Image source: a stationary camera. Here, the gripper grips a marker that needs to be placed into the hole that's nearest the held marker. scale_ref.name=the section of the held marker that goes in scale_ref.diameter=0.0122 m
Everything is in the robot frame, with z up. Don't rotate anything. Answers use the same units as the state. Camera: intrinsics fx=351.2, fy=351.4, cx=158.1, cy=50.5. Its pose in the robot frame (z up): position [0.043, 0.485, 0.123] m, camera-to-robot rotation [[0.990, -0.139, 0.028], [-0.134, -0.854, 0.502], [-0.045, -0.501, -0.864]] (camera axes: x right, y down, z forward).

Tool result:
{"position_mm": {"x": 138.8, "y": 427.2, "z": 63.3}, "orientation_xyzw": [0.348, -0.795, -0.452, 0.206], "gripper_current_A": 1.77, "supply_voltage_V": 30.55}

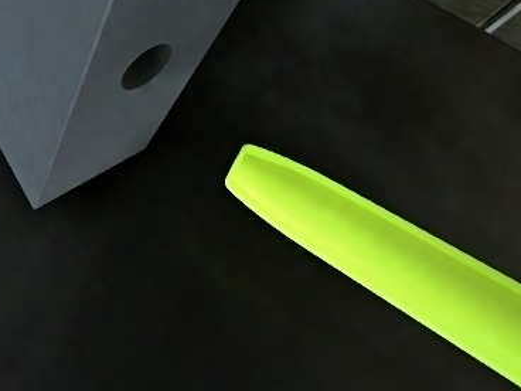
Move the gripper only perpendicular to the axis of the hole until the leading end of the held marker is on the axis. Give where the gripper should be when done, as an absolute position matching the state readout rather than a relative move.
{"x": 139.3, "y": 427.5, "z": 59.0}

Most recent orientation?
[0.348, -0.795, -0.452, 0.206]

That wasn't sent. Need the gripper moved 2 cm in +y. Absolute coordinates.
{"x": 138.8, "y": 447.2, "z": 63.3}
